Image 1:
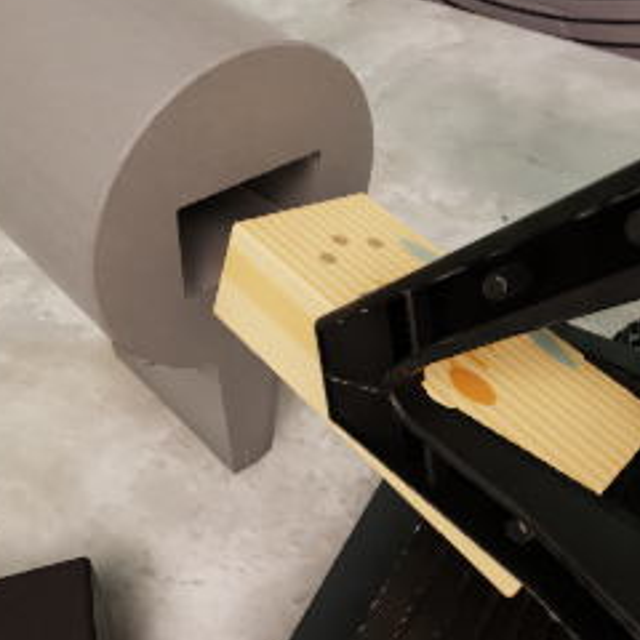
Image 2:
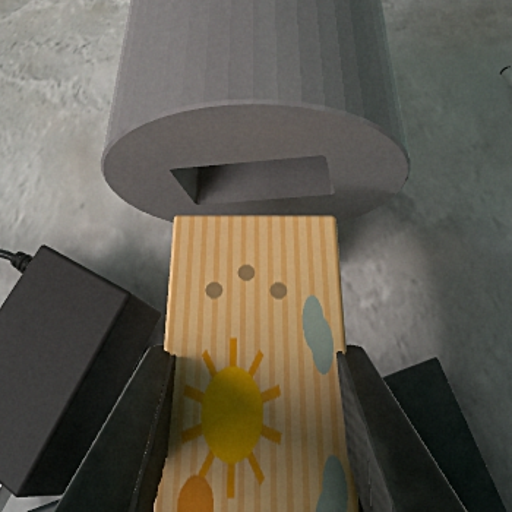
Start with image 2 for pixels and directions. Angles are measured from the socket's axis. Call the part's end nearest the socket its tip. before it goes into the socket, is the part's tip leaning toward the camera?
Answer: yes
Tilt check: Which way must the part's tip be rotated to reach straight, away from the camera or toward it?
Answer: The tip must be rotated 4.7° away from the camera.
